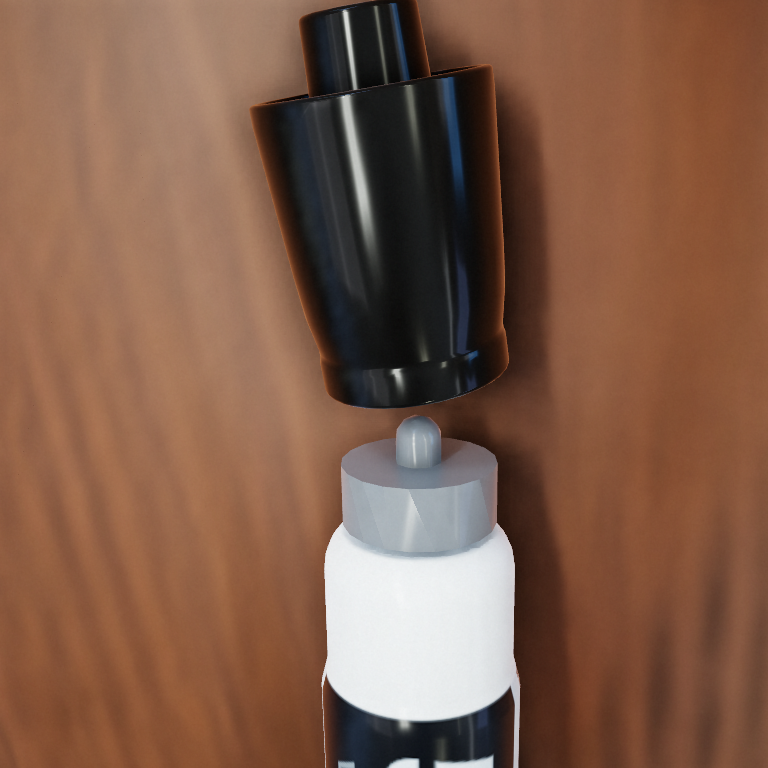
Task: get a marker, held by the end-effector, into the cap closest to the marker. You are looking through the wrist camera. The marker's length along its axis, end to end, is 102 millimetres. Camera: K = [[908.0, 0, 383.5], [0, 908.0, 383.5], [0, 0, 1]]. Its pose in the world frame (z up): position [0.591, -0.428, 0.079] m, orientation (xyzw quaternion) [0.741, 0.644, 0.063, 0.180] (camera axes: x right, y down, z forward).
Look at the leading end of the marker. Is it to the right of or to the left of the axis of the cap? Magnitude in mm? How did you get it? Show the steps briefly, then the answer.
Leading end at [418, 415], cap at [416, 374]
Gap along the axis ≈ 3.1 mm
Pushed straight in, it lands at [412, 380]
Its miss has a component of 5.3 px to the left
Scale that way ≈ 12.19 px/mm
Offset = 5.3 / 12.19 = 0.4 mm
=> left, 0.4 mm
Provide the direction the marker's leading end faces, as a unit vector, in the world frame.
[-0.99, 0.13, -0.10]
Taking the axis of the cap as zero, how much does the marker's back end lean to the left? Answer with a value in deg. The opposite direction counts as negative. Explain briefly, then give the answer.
Leading end at [418, 415]
20 mm back along its center line: [420, 633]
If it were straight, that would be at [452, 620]
The difference has a component of 32.9 px to the left
At about 11.24 px/mm, that's 32.9 / 11.24 = 2.9 mm
Its back end leans asin(2.9 / 20) = 8° that way, so its leading end points to the right
=> +8
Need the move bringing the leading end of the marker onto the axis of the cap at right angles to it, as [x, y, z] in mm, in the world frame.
[0.0, 0.2, -1.5]
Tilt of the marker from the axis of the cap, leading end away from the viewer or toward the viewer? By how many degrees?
away, 5°
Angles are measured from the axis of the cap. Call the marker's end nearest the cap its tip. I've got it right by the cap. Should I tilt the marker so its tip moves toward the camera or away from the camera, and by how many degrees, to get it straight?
Tip toward the camera, 5°
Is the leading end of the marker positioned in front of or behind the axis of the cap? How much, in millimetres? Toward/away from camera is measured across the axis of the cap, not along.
in front, 1.5 mm
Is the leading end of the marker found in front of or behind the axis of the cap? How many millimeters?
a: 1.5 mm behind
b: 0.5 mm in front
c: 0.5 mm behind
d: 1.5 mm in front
d
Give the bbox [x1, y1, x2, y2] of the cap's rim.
[334, 346, 499, 406]
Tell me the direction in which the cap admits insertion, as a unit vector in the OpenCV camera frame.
[-0.16, -0.93, -0.33]
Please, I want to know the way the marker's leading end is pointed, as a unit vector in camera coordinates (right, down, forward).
[-0.02, -0.97, -0.26]
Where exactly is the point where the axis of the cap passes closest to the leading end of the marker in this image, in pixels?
[422, 408]
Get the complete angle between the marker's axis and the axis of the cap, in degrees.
10°
